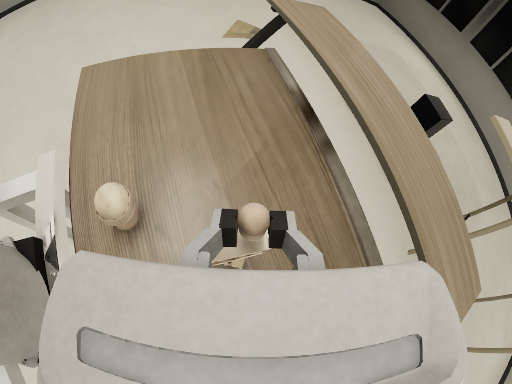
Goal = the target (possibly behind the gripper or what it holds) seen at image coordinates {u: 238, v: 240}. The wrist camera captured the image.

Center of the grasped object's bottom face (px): [252, 227]
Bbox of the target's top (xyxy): [202, 218, 273, 262]
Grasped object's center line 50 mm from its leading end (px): [258, 221]
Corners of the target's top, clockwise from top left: [202, 230], [265, 218], [273, 247], [209, 262]
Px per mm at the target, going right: 1.1
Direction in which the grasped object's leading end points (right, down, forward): [-0.09, 0.22, 0.97]
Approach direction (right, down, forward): [-0.24, 0.35, 0.90]
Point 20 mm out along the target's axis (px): [242, 236]
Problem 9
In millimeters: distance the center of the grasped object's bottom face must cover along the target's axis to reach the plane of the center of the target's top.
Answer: Unclear from nearly end-on: roughly 2 to 24 mm. A side view would help.
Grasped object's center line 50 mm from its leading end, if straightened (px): [270, 210]
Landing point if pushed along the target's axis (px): [247, 231]
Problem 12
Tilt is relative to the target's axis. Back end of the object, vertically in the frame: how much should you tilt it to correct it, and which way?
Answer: 9°, up
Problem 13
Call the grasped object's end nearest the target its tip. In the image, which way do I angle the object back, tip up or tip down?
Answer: Tip down
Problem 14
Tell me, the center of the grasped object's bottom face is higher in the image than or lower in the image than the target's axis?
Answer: Higher
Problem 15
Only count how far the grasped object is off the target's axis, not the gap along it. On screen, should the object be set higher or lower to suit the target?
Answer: lower
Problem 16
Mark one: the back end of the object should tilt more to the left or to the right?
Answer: right
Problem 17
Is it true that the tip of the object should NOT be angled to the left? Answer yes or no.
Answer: no
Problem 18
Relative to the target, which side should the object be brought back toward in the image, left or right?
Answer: Left
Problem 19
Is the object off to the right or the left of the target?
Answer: It's off to the right.
